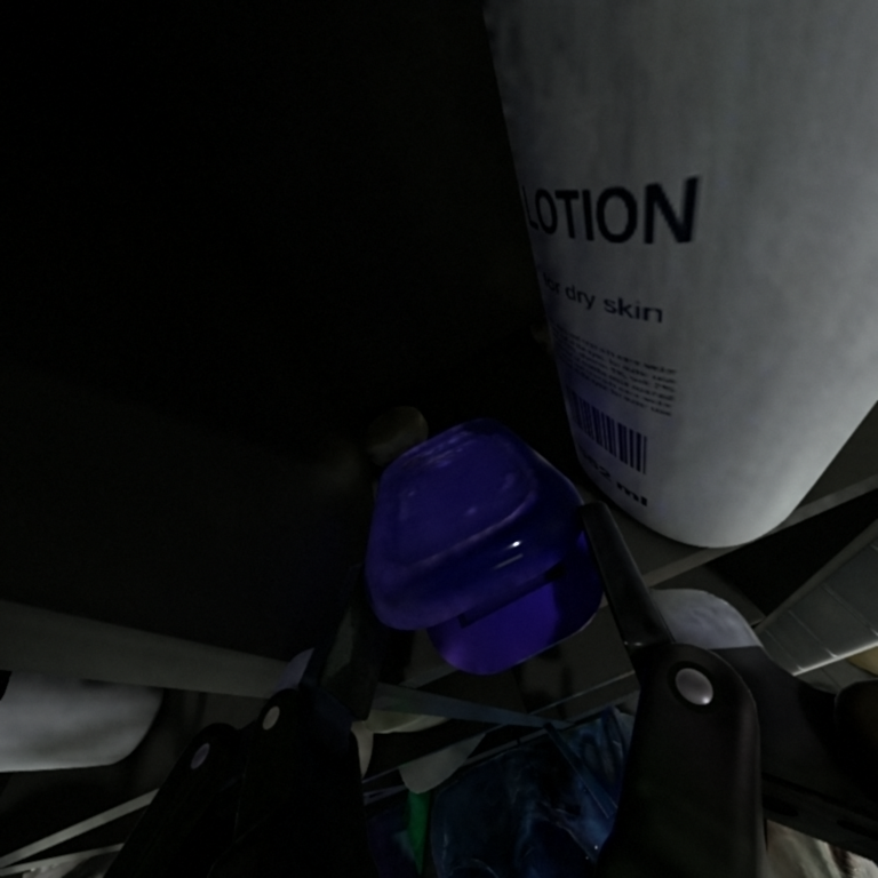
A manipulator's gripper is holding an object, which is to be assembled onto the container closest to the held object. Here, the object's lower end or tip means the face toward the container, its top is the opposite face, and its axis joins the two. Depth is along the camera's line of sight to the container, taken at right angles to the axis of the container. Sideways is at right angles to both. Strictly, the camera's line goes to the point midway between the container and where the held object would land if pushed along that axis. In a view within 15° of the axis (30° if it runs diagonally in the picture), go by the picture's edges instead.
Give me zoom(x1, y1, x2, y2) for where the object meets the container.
zoom(300, 260, 770, 730)
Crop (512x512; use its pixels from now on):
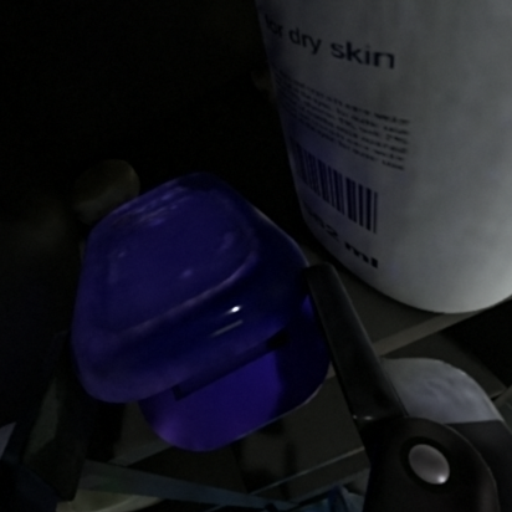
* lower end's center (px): [169, 256]
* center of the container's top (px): [191, 283]
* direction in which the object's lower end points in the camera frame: [0.45, 0.84, 0.31]
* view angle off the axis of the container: 32 degrees
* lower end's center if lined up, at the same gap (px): [170, 255]
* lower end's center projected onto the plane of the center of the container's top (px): [190, 285]
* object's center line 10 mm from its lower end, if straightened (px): [159, 242]
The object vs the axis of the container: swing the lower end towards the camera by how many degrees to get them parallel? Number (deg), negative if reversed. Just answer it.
-23
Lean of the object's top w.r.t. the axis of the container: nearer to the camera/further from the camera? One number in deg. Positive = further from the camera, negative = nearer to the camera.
23
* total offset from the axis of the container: 0.7 mm
